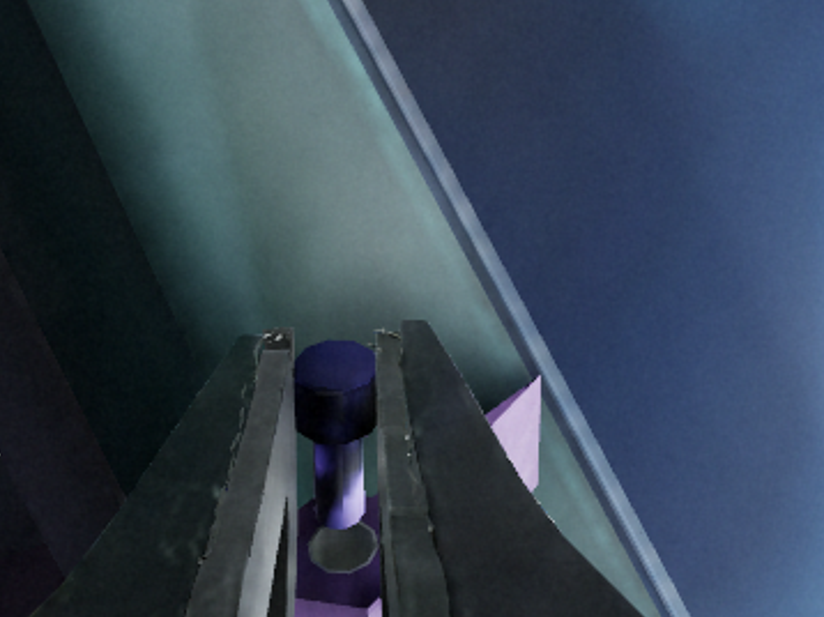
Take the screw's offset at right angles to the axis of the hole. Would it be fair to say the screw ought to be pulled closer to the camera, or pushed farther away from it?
pulled
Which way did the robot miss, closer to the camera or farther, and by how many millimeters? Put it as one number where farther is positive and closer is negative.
+1.9 mm
